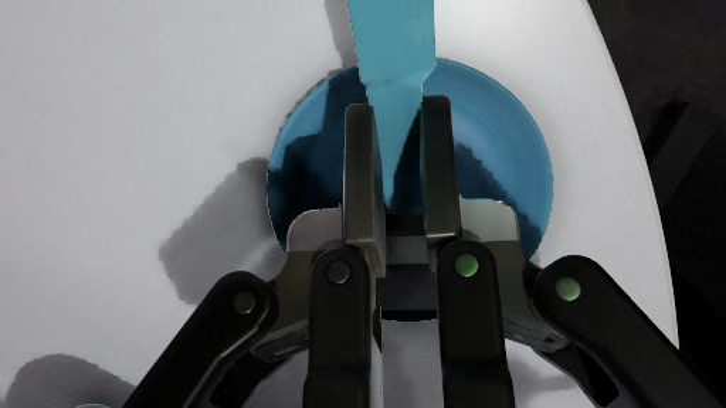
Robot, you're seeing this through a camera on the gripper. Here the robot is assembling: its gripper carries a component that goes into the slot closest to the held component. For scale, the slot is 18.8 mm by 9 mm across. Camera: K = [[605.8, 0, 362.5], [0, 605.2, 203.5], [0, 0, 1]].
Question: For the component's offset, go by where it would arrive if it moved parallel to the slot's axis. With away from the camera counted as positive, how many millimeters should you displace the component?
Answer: 3 mm

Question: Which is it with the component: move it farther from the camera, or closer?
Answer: Move it farther from the camera, 3 mm.

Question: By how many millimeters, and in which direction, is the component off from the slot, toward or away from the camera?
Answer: 3 mm toward the camera

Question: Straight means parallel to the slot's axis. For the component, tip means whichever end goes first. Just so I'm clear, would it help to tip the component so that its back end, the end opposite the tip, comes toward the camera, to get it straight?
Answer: No
